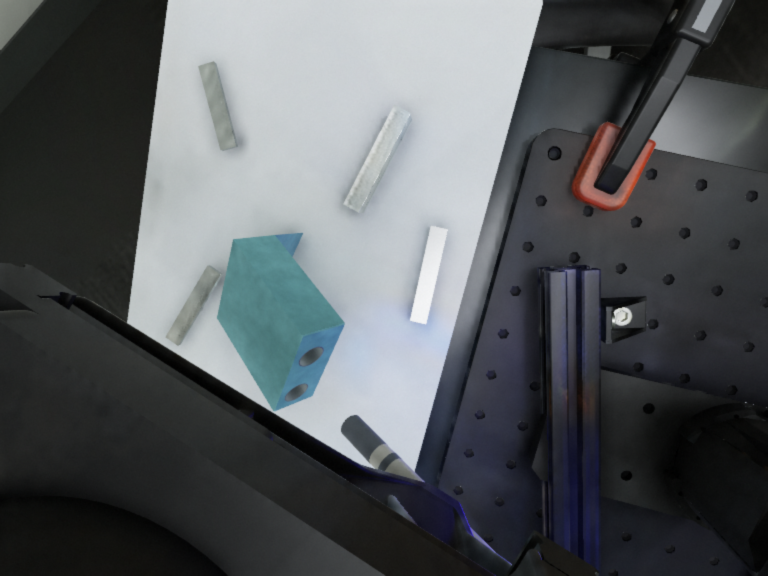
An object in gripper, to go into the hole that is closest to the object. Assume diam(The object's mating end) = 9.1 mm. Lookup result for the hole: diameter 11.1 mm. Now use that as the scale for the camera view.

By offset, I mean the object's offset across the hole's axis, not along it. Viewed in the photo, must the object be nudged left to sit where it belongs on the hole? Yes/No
No

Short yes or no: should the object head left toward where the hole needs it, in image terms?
No

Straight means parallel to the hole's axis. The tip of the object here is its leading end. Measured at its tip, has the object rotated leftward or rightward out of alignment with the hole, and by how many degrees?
Leftward, 8°

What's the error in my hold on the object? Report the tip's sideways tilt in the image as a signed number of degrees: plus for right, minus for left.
-8°

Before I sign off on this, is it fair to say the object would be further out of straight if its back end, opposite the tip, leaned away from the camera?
No

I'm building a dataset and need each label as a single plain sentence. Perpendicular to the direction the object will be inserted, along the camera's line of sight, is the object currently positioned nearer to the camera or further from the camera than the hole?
It is positioned further from the camera.
